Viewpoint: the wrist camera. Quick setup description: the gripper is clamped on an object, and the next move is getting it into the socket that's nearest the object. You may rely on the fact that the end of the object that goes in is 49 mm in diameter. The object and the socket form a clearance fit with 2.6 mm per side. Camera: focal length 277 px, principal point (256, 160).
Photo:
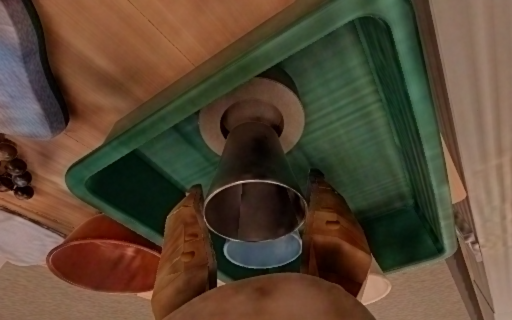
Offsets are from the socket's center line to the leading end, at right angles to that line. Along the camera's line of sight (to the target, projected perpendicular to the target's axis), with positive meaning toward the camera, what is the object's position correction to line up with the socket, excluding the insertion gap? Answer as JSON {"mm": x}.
{"mm": 12.4}

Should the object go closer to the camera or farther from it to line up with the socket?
Closer

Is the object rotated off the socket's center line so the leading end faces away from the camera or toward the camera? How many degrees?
Toward, 0.2°

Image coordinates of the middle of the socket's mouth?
(252, 126)

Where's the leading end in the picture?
(252, 141)

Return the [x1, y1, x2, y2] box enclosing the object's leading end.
[227, 120, 277, 159]

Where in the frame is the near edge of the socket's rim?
(250, 98)

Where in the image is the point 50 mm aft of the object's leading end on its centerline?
(254, 184)

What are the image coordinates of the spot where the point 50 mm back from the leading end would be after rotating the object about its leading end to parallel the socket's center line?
(254, 184)

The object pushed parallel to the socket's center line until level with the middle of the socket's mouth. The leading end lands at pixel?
(252, 137)

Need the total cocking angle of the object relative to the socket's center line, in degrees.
0.6°
